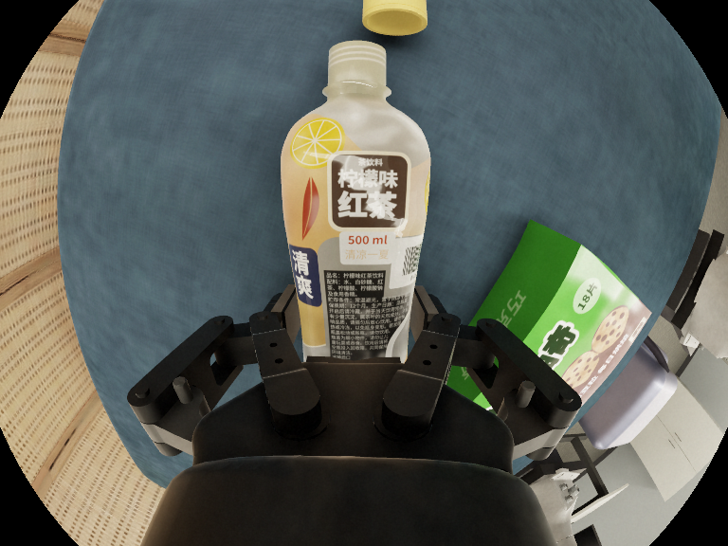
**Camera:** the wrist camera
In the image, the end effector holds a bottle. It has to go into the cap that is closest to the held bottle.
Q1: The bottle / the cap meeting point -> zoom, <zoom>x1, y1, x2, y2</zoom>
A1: <zoom>190, 0, 530, 340</zoom>
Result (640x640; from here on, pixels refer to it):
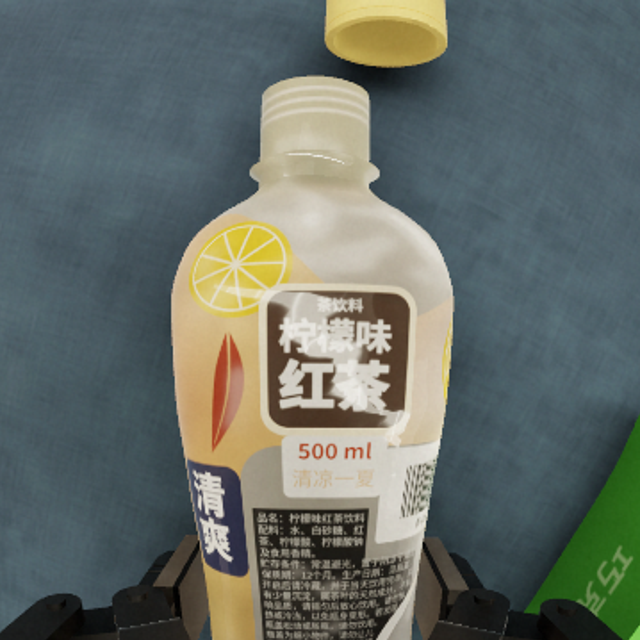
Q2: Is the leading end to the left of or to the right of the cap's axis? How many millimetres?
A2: Left, 17 mm
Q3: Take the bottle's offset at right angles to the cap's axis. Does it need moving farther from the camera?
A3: Yes.
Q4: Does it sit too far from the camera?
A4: No.
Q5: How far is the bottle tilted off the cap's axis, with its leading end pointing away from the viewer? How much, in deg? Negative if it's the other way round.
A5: 4
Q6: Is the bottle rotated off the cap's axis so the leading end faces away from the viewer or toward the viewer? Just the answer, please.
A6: Away
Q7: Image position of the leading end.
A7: (315, 99)
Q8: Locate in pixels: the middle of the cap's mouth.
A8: (386, 43)
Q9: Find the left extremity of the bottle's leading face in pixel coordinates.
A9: (262, 101)
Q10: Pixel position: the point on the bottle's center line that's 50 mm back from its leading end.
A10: (312, 288)
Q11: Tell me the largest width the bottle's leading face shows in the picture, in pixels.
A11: 107 px
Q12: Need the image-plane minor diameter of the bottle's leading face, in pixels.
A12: 43 px
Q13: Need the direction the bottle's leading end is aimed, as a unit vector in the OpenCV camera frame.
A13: [0.01, -0.94, -0.34]
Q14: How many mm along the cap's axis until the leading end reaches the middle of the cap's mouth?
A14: 19 mm
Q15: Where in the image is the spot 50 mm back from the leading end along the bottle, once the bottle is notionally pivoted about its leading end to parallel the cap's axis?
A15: (313, 289)
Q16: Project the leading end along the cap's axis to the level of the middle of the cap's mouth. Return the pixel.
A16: (316, 36)
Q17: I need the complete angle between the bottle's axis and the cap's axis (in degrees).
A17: 4 degrees
